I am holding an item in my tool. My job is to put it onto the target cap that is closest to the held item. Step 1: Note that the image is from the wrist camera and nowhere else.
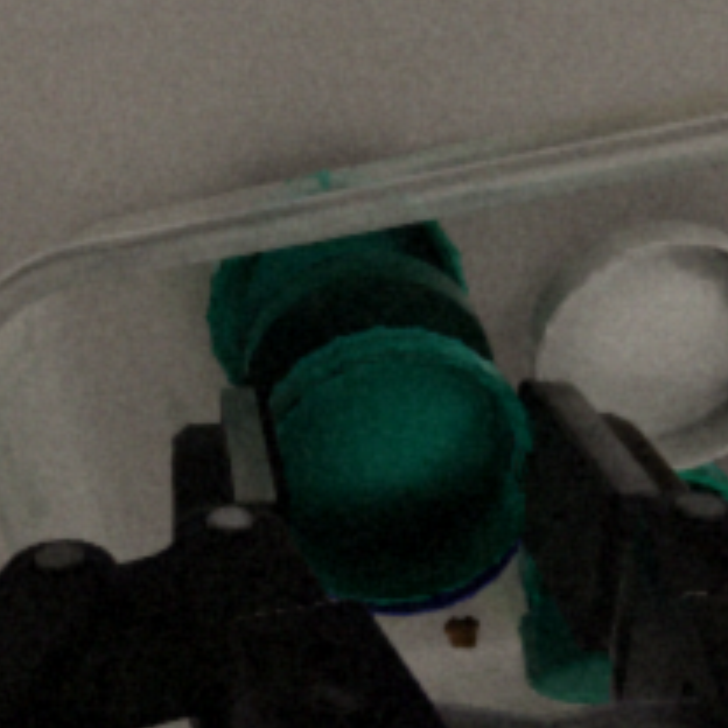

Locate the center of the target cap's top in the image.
[369, 395]
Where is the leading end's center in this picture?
[383, 447]
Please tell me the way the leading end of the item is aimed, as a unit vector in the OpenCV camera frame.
[0.00, -0.45, 0.89]
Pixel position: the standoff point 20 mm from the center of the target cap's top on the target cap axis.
[379, 458]
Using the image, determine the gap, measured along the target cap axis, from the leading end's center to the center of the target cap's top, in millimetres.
4 mm
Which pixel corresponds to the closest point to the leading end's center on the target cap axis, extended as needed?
[371, 407]
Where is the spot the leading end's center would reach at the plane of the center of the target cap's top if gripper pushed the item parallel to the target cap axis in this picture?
[381, 435]
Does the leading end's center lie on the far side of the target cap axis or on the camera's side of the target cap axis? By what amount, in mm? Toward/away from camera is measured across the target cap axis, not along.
Far side, 7 mm
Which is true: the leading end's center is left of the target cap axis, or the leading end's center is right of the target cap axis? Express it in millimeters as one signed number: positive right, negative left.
+1
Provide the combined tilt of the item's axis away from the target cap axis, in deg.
5 degrees
